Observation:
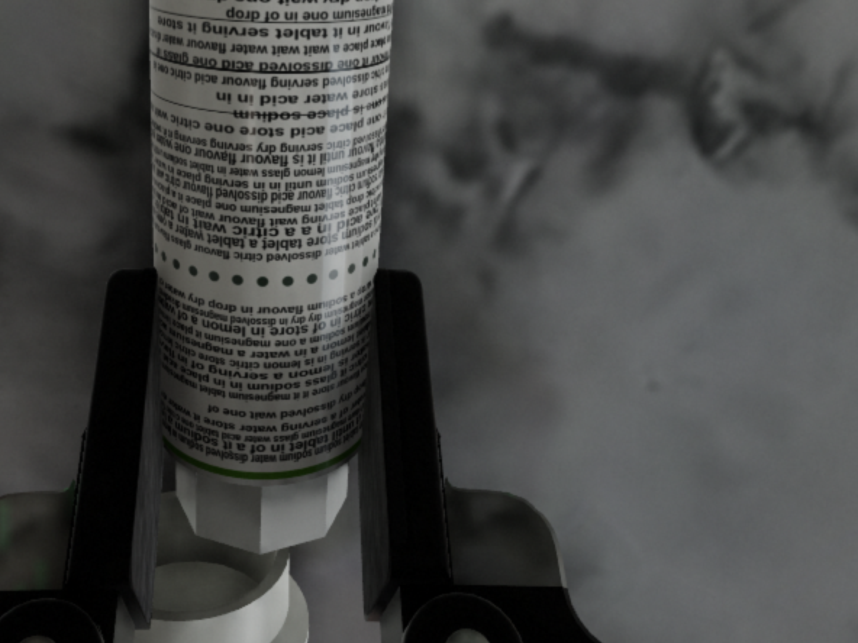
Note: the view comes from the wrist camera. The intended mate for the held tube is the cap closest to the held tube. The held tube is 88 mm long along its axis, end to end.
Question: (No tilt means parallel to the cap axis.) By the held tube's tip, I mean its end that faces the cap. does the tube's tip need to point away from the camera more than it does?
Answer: no
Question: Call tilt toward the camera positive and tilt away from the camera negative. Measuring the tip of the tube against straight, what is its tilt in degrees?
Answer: -3.2°
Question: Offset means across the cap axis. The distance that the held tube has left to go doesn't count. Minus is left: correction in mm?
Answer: -10.2 mm
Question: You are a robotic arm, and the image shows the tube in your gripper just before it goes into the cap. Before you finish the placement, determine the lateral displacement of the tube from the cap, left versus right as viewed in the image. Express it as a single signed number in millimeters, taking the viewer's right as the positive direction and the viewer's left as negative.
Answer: +10.2 mm
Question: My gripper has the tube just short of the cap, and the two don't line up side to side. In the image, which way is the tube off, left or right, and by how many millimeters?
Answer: Right, 10.2 mm
